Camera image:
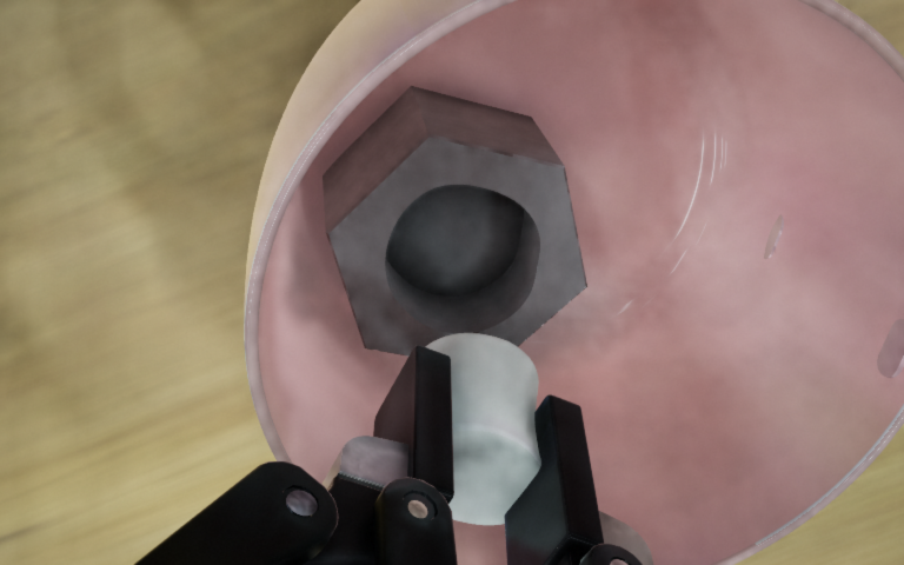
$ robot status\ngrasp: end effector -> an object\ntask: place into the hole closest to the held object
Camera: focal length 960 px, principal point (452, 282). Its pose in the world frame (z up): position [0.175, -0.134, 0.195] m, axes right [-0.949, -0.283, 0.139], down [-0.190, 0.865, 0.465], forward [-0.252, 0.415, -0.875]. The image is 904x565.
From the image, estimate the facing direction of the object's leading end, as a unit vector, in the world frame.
[-0.11, -0.22, -0.97]

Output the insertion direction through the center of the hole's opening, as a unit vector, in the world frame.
[0.00, 0.00, -1.00]

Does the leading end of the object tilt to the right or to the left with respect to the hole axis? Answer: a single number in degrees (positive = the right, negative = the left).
12

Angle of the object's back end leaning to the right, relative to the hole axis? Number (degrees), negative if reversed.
-12

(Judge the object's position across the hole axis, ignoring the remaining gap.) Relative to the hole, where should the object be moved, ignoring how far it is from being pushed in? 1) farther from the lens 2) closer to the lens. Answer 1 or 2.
2

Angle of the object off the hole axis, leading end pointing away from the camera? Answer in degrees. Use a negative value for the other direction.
-8

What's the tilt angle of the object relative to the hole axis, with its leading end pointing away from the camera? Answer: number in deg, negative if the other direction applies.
-8

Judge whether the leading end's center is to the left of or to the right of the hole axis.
Left

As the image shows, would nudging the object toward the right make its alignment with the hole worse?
No
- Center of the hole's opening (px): (461, 261)
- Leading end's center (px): (470, 378)
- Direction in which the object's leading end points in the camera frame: [0.03, -0.62, 0.78]
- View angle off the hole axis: 28°
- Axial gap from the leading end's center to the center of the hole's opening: 13.8 mm
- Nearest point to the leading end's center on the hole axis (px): (471, 292)
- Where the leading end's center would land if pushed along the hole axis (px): (460, 344)
